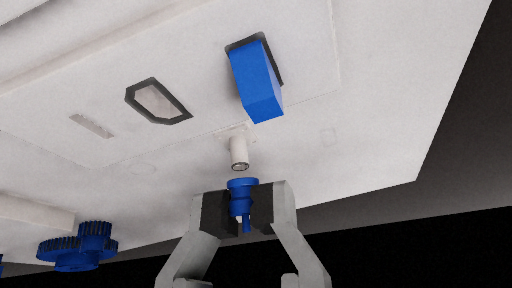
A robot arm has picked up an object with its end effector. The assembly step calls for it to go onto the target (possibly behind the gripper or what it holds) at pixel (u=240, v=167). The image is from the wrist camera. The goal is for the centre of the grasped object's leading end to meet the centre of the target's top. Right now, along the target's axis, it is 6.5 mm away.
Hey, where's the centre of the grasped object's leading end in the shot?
(242, 180)
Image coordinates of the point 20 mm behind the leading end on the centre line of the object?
(246, 227)
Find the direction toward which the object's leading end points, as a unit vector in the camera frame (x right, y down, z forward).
[-0.09, -0.95, 0.30]
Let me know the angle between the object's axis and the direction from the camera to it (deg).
80 deg
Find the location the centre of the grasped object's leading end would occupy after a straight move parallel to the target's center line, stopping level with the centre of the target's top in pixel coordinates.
(241, 167)
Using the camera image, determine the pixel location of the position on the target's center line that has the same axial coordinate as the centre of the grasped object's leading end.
(242, 180)
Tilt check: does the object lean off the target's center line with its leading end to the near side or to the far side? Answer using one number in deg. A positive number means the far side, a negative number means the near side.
-14
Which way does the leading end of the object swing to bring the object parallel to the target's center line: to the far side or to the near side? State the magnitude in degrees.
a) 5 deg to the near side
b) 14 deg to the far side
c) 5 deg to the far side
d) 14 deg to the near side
b
